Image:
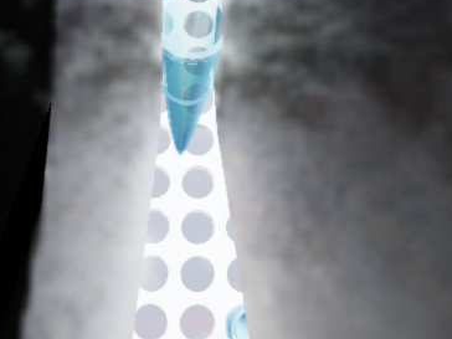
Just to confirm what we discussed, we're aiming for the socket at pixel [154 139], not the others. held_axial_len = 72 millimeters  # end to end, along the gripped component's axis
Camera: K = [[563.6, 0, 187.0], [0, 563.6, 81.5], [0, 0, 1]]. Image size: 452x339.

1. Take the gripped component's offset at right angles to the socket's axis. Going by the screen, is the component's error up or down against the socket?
The error is down on the screen.
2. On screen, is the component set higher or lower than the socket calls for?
lower
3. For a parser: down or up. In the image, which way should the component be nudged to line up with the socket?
up
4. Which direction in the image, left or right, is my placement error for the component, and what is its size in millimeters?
Right, 6.3 mm
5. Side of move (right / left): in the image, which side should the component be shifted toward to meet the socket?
Left
